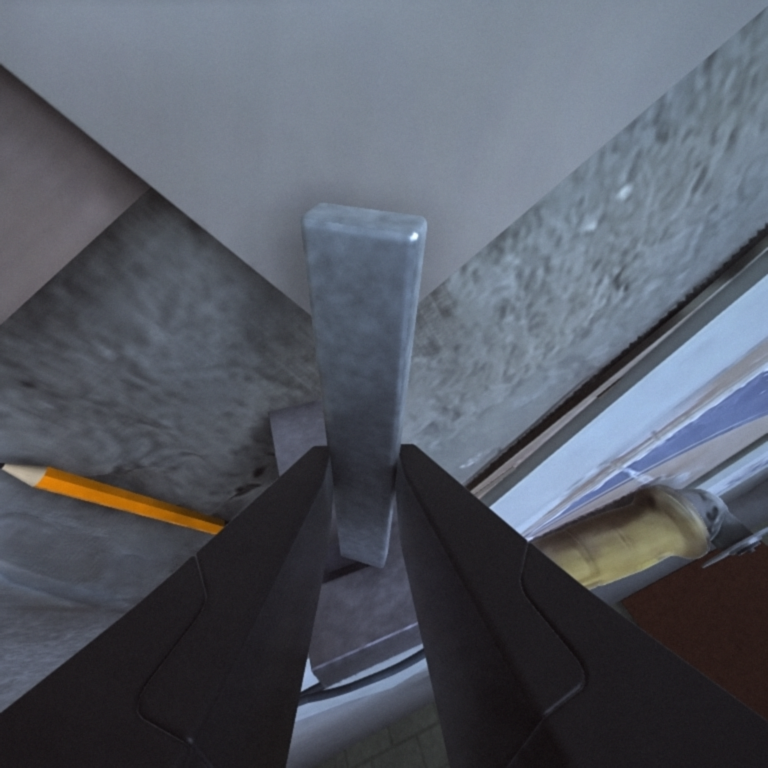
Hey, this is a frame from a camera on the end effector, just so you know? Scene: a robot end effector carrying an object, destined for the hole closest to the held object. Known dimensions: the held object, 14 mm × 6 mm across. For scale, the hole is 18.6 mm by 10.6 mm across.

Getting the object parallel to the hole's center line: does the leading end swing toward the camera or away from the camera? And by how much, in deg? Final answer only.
toward, 1 deg

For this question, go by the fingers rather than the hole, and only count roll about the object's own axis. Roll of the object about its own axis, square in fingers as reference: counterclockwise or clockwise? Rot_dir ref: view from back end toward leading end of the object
clockwise

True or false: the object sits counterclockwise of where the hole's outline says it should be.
False.

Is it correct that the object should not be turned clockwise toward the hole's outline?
Yes

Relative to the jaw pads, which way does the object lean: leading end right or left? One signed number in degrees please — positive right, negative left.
0

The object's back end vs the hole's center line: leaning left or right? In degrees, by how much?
right, 1 deg
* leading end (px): (364, 553)
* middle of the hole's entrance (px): (344, 556)
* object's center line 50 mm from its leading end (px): (364, 463)
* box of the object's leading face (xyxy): [339, 537, 388, 570]
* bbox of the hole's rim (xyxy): [311, 531, 377, 585]
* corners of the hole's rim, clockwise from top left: (311, 550), (367, 531), (377, 563), (319, 585)
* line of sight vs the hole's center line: 21 deg
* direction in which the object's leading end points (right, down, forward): [-0.04, 0.72, 0.69]
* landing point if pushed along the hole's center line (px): (364, 556)
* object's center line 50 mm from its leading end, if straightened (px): (357, 460)
